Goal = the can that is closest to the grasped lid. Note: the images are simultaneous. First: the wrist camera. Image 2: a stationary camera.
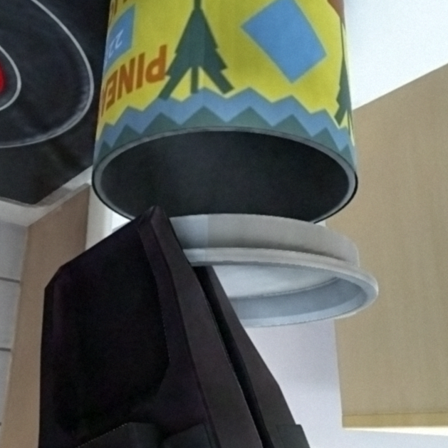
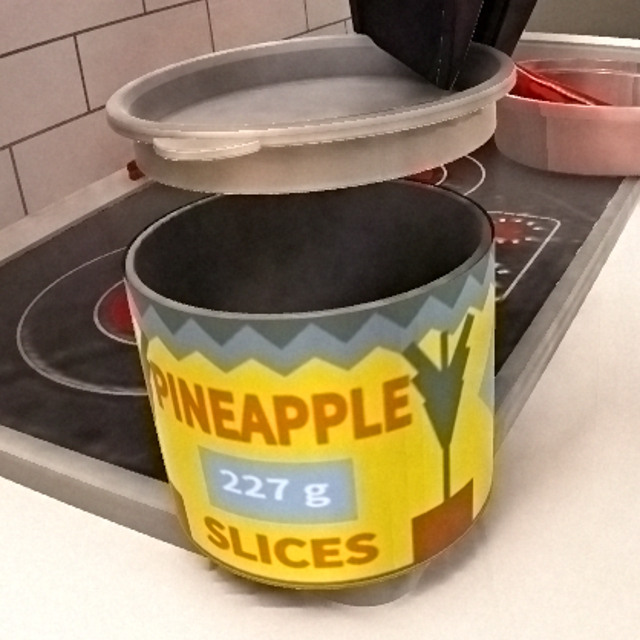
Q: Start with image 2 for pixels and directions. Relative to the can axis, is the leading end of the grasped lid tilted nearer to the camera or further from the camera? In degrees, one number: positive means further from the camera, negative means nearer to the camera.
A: 1
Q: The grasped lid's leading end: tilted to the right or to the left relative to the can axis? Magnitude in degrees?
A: 1° right
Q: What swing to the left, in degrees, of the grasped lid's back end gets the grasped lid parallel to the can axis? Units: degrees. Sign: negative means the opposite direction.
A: -1
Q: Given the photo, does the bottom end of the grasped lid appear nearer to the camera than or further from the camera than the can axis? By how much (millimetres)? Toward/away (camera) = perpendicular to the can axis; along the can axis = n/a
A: 0 mm
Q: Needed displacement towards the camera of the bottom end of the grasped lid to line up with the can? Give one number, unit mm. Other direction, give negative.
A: 0
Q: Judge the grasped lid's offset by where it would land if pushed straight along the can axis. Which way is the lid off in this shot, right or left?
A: It's off to the right.
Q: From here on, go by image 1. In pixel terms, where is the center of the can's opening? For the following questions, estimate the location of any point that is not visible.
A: [223, 193]
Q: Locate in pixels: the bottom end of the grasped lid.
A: [225, 259]
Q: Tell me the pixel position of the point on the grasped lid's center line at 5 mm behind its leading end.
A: [225, 281]
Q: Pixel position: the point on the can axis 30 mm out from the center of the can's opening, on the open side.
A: [221, 316]
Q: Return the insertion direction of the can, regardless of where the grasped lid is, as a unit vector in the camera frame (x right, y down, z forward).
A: [0.02, -0.93, 0.37]
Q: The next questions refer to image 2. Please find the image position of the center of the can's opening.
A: [306, 232]
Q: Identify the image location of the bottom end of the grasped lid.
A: [314, 130]
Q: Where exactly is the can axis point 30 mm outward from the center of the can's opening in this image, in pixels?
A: [290, 57]
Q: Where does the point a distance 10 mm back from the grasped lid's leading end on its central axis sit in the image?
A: [308, 70]
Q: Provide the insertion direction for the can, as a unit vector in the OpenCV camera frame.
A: [0.06, 0.87, 0.48]
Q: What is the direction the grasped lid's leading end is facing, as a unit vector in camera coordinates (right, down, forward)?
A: [0.08, 0.86, 0.50]
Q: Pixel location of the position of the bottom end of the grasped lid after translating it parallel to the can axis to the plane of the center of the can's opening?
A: [323, 231]
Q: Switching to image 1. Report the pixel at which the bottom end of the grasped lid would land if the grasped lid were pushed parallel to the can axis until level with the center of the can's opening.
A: [226, 188]
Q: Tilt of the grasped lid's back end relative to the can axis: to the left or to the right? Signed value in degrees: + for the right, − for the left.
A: 1
